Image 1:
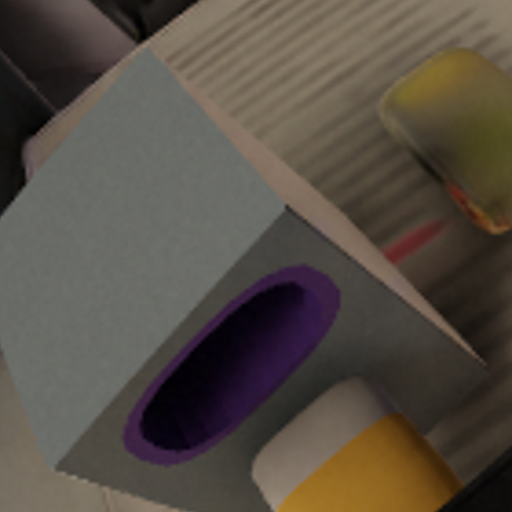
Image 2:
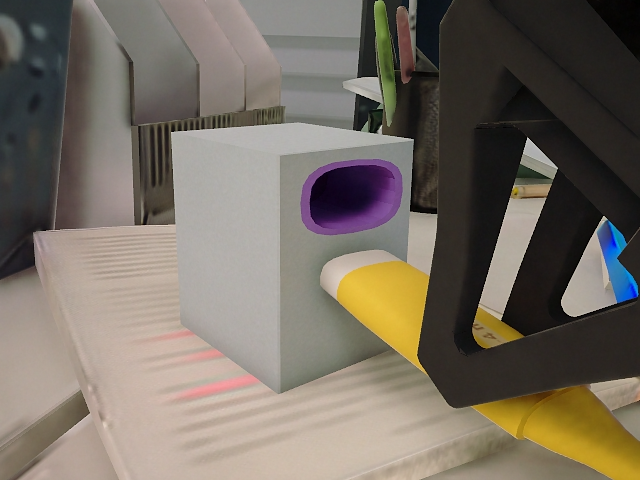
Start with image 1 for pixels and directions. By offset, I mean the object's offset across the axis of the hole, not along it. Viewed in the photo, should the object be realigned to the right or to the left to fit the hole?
Left

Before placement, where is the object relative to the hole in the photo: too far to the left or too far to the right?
It's too far to the right.

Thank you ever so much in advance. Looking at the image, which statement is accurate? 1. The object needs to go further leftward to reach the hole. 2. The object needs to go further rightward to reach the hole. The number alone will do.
1

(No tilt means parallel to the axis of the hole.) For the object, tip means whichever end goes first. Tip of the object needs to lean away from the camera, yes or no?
Yes

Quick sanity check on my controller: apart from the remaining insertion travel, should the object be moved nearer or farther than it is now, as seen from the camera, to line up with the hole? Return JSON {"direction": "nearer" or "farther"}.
{"direction": "nearer"}
